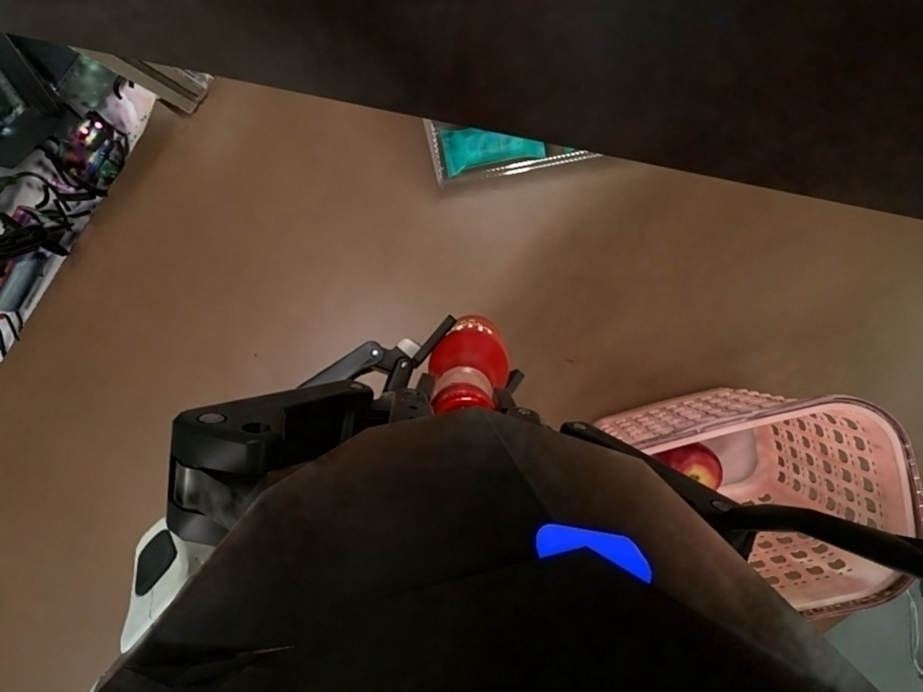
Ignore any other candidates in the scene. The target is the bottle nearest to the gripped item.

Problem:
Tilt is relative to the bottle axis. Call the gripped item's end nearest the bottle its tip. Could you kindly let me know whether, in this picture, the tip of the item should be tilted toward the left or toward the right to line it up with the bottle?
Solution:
The tip should be tilted toward the right.
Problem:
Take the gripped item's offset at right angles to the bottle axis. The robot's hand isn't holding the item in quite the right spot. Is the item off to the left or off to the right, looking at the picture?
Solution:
It's off to the right.
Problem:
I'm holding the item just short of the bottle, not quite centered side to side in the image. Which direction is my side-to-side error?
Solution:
Rightward.
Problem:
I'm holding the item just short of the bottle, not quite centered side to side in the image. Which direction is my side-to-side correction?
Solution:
Leftward.
